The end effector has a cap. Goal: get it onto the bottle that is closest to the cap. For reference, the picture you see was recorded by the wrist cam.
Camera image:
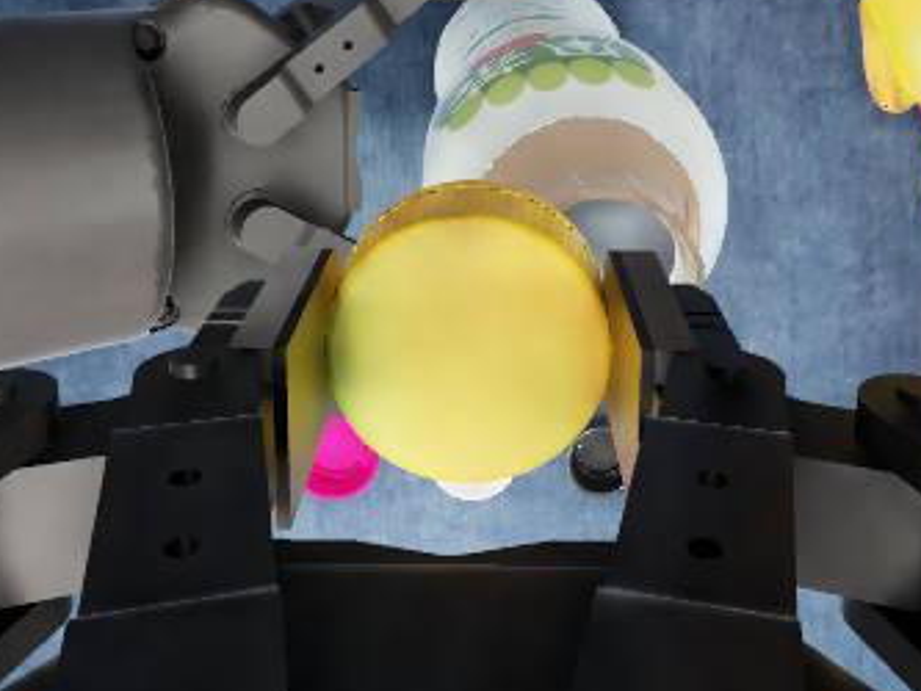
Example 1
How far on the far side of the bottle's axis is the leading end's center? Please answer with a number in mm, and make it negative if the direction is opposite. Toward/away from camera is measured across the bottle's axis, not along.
-8.7
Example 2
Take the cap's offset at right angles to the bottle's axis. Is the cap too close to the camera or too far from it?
Too close
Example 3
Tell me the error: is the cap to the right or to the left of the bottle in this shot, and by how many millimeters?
To the left, 20.8 millimeters
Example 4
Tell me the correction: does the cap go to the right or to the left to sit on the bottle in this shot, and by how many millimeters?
To the right, 20.8 millimeters
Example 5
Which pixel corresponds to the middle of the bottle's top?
(605, 288)
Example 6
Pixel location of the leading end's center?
(471, 306)
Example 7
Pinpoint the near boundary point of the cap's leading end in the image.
(439, 182)
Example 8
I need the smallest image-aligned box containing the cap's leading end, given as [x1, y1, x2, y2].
[339, 179, 603, 428]
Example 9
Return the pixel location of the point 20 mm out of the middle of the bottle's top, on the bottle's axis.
(625, 338)
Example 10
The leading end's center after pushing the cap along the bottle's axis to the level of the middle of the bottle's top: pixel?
(469, 270)
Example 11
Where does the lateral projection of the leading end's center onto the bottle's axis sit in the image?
(620, 325)
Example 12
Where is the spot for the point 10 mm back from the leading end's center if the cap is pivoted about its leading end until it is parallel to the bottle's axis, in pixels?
(474, 334)
